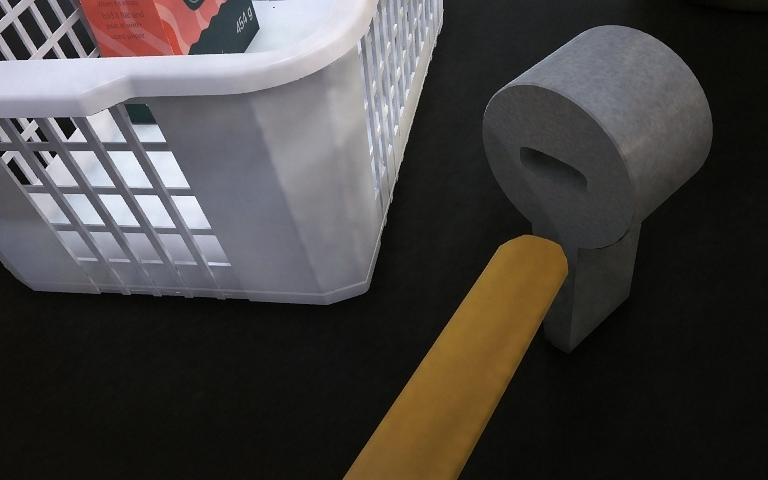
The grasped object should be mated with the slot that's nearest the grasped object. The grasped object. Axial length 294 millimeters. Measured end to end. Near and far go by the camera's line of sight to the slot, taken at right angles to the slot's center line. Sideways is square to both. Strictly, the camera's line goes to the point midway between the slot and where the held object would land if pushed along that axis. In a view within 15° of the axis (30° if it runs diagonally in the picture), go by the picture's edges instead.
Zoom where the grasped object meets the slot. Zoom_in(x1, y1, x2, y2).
zoom_in(330, 60, 720, 450)
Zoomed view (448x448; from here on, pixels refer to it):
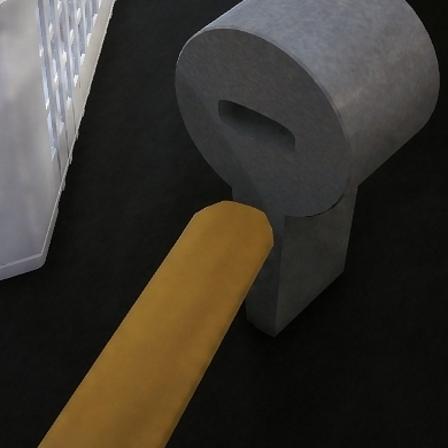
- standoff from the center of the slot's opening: 13.4 mm
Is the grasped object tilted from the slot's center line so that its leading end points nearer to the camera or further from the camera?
further
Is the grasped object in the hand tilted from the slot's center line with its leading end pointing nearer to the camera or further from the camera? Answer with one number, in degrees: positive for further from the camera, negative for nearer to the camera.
7
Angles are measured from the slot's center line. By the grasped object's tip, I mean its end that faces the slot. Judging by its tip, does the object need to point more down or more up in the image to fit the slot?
down
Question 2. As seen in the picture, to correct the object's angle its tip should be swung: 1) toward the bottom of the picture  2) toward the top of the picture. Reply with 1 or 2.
1
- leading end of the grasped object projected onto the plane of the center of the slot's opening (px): (279, 181)
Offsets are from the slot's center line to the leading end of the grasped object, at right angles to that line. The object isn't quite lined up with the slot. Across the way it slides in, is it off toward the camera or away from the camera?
away
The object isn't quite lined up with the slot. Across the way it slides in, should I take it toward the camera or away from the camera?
toward
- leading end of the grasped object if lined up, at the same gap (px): (217, 156)
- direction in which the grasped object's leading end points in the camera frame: [0.52, -0.68, 0.51]
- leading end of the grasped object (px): (243, 212)
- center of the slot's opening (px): (255, 126)
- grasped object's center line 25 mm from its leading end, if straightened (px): (170, 273)
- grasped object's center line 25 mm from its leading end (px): (197, 290)
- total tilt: 16°
